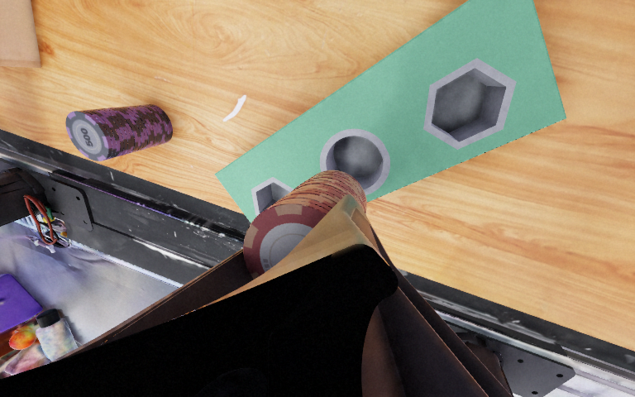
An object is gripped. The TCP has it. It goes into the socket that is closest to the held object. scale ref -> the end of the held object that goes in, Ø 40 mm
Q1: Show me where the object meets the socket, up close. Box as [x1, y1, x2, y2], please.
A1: [240, 110, 400, 270]
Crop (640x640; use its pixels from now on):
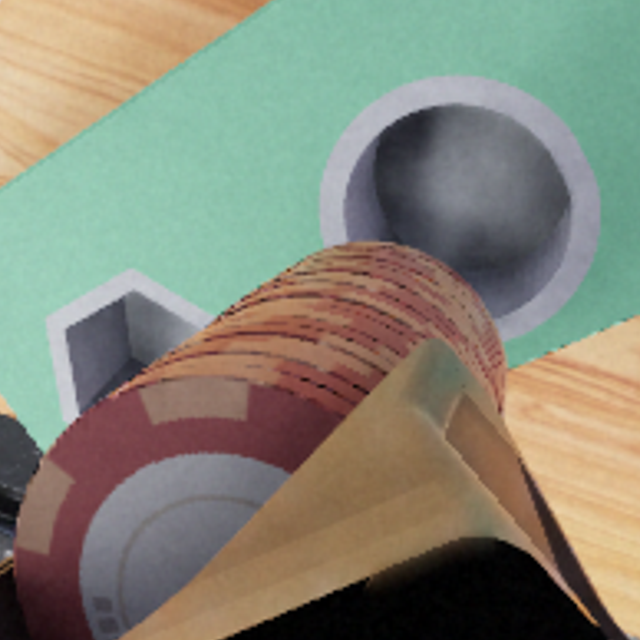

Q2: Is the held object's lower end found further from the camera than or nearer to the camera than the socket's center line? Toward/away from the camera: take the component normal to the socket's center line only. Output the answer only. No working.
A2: further

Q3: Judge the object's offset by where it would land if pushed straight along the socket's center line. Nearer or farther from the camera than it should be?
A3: farther

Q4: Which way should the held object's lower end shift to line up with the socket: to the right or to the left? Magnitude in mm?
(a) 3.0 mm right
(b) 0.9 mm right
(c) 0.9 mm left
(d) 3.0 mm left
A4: a

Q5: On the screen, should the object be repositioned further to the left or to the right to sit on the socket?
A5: It should be repositioned further to the right.

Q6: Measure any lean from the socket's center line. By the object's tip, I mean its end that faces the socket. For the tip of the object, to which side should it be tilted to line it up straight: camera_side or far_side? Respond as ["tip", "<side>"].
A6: ["tip", "camera_side"]

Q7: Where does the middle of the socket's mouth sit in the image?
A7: [454, 219]

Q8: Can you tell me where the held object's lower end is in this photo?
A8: [371, 374]

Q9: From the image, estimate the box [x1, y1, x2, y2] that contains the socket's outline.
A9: [343, 103, 572, 324]

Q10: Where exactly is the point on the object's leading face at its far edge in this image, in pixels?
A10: [325, 486]

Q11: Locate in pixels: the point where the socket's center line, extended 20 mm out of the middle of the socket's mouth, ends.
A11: [439, 258]

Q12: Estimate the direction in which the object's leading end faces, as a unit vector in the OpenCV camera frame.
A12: [0.24, -0.27, 0.93]

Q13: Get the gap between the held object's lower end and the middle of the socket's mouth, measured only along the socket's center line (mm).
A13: 40.8 mm

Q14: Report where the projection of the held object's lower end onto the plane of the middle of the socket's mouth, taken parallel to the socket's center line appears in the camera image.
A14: [414, 275]
